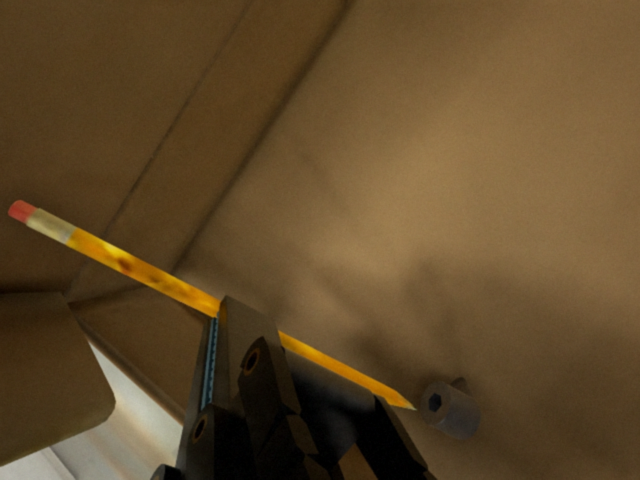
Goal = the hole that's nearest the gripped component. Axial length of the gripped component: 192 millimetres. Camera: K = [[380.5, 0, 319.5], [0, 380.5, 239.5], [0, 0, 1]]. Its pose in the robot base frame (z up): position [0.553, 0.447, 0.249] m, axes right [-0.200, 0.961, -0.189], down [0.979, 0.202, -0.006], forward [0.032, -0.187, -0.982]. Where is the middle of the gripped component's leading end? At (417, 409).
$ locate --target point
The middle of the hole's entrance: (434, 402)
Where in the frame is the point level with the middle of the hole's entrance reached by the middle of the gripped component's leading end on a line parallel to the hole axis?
(424, 413)
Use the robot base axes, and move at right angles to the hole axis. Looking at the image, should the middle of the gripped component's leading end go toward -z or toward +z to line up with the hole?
+z
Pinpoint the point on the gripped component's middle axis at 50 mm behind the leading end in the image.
(343, 372)
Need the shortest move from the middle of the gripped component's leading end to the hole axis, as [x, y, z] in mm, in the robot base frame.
[-7.5, 3.6, 1.4]
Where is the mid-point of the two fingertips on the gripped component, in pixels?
(240, 327)
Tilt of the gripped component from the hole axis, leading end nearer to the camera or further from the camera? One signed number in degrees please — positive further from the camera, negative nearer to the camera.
7
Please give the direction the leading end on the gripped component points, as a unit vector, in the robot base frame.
[0.35, 0.78, -0.51]
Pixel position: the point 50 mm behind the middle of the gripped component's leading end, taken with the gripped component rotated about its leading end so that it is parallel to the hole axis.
(337, 369)
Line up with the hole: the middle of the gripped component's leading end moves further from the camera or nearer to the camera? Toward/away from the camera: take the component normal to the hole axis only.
Nearer
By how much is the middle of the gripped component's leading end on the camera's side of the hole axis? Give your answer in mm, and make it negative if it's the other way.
-4.4
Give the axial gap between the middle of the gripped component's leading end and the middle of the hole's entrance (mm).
4.9 mm
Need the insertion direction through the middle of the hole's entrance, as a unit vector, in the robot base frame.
[0.33, 0.85, -0.41]
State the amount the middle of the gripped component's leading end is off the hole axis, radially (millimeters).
8.4 mm
